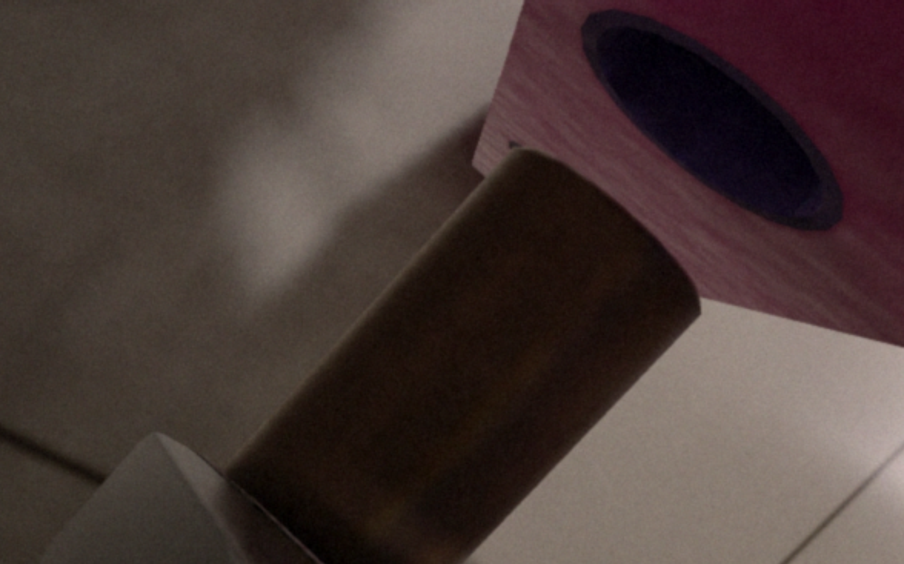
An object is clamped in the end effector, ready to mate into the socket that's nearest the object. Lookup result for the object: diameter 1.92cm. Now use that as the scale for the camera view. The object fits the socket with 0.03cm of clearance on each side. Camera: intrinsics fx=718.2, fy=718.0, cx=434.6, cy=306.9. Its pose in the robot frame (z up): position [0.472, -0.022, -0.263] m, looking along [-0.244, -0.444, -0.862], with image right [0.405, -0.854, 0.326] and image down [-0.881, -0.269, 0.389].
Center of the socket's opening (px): (701, 126)
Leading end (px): (610, 224)
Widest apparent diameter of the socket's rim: 279 px
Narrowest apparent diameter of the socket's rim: 96 px
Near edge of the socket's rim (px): (740, 84)
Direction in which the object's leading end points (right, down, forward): [0.67, -0.74, -0.08]
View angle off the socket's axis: 72°
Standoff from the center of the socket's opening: 9.2 mm
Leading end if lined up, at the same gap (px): (615, 221)
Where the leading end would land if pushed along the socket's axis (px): (691, 133)

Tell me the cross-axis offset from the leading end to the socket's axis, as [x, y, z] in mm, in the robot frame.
[0.4, 1.3, 2.2]

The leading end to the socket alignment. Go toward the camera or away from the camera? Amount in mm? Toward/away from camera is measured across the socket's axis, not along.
Toward, 2.5 mm

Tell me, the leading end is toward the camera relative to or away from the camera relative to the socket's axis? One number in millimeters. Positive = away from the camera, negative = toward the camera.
2.5

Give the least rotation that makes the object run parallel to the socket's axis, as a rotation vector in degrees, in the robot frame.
[0, 0, 1]

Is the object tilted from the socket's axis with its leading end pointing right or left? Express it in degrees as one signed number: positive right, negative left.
1

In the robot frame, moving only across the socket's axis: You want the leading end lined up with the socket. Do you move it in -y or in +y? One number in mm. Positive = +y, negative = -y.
1.3

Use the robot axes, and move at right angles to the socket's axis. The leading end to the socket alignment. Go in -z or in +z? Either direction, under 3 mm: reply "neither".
neither

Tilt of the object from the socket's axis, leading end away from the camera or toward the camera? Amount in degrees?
Away, 1°

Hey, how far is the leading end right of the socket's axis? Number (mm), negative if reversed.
-0.2

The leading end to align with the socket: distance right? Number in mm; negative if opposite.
0.2
